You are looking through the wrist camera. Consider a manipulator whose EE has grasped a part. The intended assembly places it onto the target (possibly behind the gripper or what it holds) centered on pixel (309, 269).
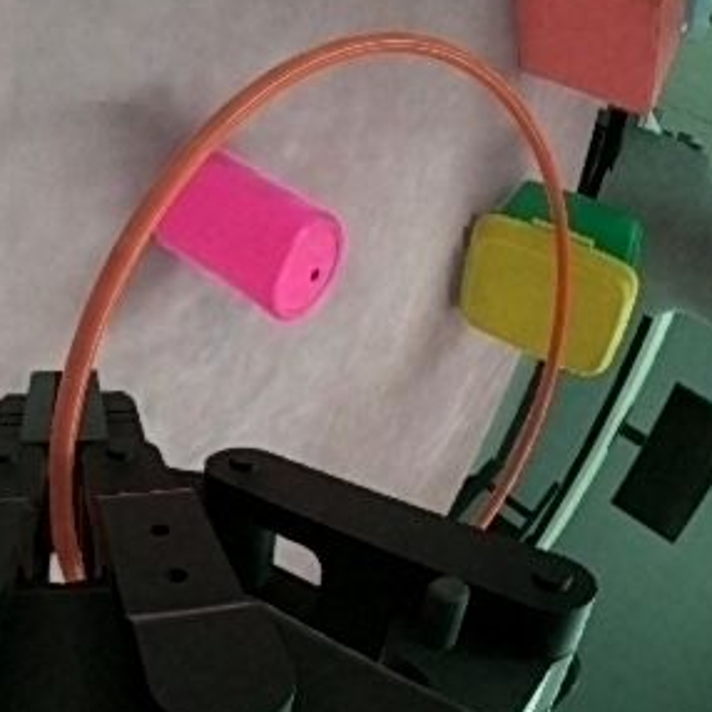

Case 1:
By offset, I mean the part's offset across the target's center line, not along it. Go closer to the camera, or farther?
Farther.

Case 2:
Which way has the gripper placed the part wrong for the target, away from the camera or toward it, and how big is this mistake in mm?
Toward the camera, 5 mm.

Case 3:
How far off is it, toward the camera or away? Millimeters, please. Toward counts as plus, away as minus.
+5 mm

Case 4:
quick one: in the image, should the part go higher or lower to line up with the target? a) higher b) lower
a

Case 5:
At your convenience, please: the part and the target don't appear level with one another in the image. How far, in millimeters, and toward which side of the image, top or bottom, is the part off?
Toward the bottom, 16 mm

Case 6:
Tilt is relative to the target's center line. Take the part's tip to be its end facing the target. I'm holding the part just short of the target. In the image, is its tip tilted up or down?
Down

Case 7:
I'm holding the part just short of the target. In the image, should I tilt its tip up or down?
Up

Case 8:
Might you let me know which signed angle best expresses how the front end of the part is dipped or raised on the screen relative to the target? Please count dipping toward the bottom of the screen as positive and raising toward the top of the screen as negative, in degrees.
+5°

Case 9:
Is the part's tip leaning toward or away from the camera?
It's leaning away from the camera.

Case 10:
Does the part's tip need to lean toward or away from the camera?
It needs to lean toward the camera.

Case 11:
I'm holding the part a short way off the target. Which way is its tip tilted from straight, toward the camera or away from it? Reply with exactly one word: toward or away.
away
